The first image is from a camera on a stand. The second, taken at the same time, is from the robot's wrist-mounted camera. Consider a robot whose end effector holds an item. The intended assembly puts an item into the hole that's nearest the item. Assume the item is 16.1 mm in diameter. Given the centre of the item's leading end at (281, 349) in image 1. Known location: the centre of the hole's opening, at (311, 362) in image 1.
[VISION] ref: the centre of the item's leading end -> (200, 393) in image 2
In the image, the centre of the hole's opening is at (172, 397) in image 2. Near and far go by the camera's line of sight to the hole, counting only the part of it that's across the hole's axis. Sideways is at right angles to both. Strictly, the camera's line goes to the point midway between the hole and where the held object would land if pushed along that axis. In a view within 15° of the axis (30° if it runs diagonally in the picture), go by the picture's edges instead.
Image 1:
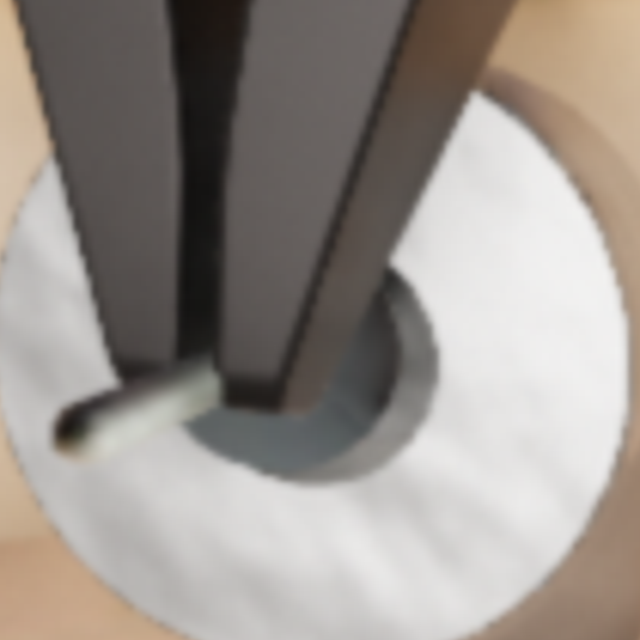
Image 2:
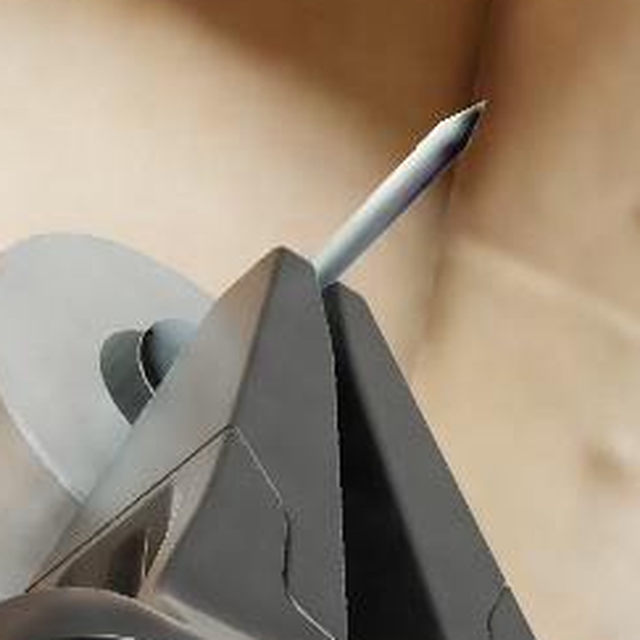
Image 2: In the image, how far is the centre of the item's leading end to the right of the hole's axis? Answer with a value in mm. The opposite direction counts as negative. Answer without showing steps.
+1.7
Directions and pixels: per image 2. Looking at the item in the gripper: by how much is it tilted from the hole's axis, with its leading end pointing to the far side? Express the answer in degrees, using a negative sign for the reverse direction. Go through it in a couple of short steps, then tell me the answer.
Leading end at (200, 393)
30 mm back along its center line: (402, 181)
If it were straight, that would be at (402, 183)
The difference has a component of 1.1 px to the far side
At about 3.98 px/mm, that's 1.1 / 3.98 = 0.3 mm
Its back end leans asin(0.3 / 30) = 1° that way, so its leading end points to the near side
Answer: -1
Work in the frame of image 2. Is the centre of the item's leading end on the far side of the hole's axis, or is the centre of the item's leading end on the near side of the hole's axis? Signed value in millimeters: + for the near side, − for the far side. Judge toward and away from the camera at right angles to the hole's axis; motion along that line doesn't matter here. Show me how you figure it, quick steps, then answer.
Image 2: leading end at (200, 393), hole at (172, 397)
Image 1: leading end at (281, 349), hole at (311, 362)
Let g be the gap along the axis, d the offset away from image 2's camera, and s the offset to the right in image 2
s ≈ 1.7 mm
In image 2 it looks 2.2 mm out along the axis: 0.86 g + 0.52 d = 2.2
In image 1 it looks 1.4 mm out along the axis: 0.26 g + 0.82 d + 0.51 s = 1.4
Solving: g = 2.7 mm, d = -0.2 mm
Answer: +0.2
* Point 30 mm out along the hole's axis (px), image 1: (179, 421)
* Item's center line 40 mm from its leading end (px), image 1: (71, 442)
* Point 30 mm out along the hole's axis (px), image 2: (370, 190)
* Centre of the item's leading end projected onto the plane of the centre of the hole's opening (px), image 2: (184, 411)
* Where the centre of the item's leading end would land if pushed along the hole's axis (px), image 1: (292, 345)
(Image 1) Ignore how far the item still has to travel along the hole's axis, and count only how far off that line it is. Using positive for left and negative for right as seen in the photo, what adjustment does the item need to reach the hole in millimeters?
-1.3 mm
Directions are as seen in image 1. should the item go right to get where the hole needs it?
yes
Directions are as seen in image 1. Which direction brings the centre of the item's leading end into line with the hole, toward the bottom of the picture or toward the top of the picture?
Down
